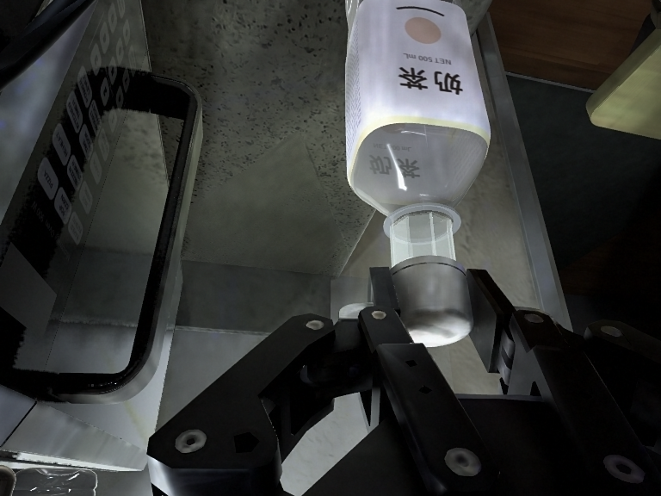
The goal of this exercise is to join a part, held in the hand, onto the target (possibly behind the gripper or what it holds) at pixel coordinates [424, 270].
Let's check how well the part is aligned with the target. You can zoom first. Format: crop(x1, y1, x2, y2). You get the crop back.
crop(320, 220, 480, 380)
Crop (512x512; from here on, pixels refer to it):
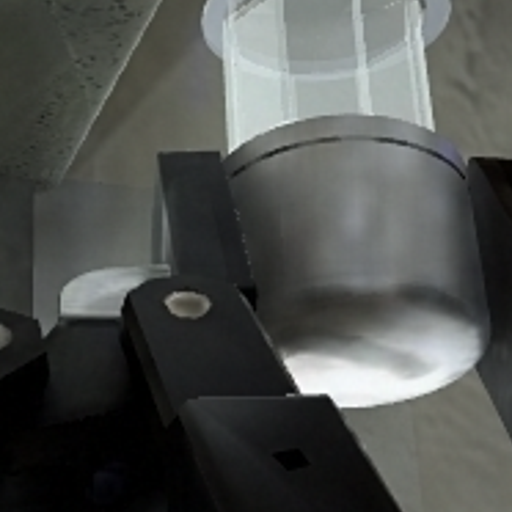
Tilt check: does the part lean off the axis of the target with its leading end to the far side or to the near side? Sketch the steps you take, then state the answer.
Leading end at [335, 185]
20 mm back along its center line: [350, 337]
If it were straight, that would be at [351, 345]
The difference has a component of 6.9 px to the near side
At about 2.74 px/mm, that's 6.9 / 2.74 = 2.5 mm
Its tail end leans asin(2.5 / 20) = 7° that way, so its leading end points to the far side
So: far side
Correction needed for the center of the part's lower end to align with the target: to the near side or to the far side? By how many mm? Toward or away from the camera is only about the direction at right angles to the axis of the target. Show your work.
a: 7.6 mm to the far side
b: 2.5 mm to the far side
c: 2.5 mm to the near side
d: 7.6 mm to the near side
Leading end at [335, 185], target at [333, 161]
Gap along the axis ≈ 4.4 mm
Pushed straight on, it lands at [332, 153]
Its miss has a component of 8.7 px to the near side
Scale that way ≈ 3.44 px/mm
Offset = 8.7 / 3.44 = 2.5 mm
So: b
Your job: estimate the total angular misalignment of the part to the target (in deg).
7°
